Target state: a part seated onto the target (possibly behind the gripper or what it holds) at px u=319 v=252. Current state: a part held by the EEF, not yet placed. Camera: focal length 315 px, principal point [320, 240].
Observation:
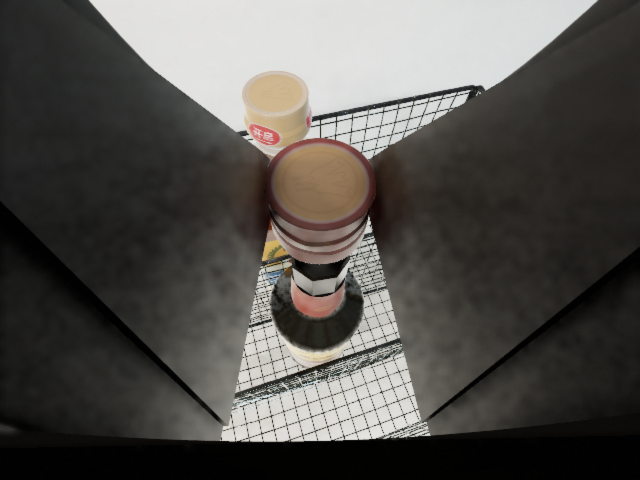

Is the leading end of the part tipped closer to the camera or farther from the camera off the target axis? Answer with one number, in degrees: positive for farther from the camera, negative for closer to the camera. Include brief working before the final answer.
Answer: Leading end at [319, 223]
20 mm back along its center line: [319, 189]
If it were straight, that would be at [320, 188]
The difference has a component of 0.5 px closer to the camera
At about 2.84 px/mm, that's 0.5 / 2.84 = 0.2 mm
Its back end leans asin(0.2 / 20) = 1° that way, so its leading end points farther from the camera
Final answer: 1
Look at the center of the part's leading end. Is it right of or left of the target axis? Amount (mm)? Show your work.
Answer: Leading end at [319, 223], target at [319, 252]
Gap along the axis ≈ 29.3 mm
Pushed straight on, it lands at [318, 257]
Its miss has a component of 1.3 px left
Scale that way ≈ 2.32 px/mm
Offset = 1.3 / 2.32 = 0.6 mm
Final answer: 0.6 mm left
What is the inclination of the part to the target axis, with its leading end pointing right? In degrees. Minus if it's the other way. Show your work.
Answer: Leading end at [319, 223]
20 mm back along its center line: [319, 189]
If it were straight, that would be at [320, 188]
The difference has a component of 0.4 px left
At about 3.46 px/mm, that's 0.4 / 3.46 = 0.1 mm
Its back end leans asin(0.1 / 20) = 0° that way
Final answer: 0
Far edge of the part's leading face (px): [320, 185]
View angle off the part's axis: 29°
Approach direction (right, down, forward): [-0.02, 0.45, 0.89]
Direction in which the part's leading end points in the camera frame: [-0.01, 0.44, 0.90]
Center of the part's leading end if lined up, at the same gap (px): [321, 217]
